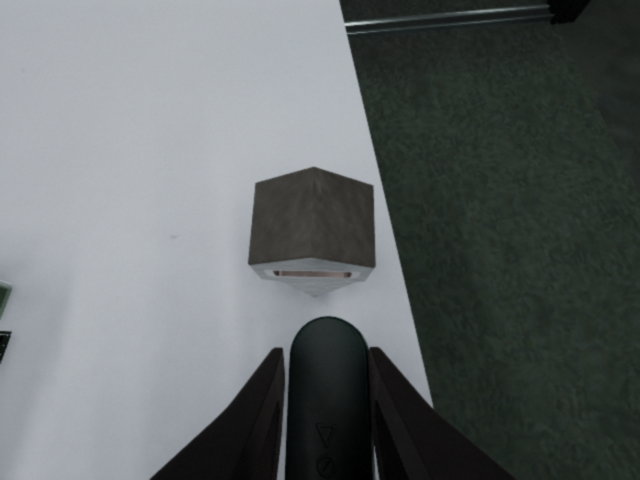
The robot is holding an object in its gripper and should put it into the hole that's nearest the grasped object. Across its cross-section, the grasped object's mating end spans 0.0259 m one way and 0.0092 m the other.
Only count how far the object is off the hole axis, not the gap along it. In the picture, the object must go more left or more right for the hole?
More left

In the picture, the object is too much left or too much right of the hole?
Too much right

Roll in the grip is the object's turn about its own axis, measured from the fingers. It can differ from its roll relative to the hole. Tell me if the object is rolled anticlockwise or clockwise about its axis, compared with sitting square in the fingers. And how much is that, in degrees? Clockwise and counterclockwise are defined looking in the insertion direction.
15 degrees anticlockwise

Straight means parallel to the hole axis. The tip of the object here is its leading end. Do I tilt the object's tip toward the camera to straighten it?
Yes.

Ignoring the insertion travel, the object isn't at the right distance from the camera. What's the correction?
Bring it closer to the camera.

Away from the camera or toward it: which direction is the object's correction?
Toward the camera.

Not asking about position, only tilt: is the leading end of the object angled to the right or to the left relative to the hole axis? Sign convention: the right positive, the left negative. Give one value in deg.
-1

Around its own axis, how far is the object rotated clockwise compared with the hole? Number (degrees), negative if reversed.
-15

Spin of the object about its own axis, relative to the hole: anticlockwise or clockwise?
anticlockwise
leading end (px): (329, 317)
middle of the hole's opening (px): (312, 274)
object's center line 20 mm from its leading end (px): (329, 380)
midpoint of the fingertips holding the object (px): (326, 362)
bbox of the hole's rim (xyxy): [271, 270, 352, 277]
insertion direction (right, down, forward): [0.02, -0.95, 0.30]

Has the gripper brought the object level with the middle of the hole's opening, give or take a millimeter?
no
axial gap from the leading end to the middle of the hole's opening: 14 mm
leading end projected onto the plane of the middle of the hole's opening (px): (330, 277)
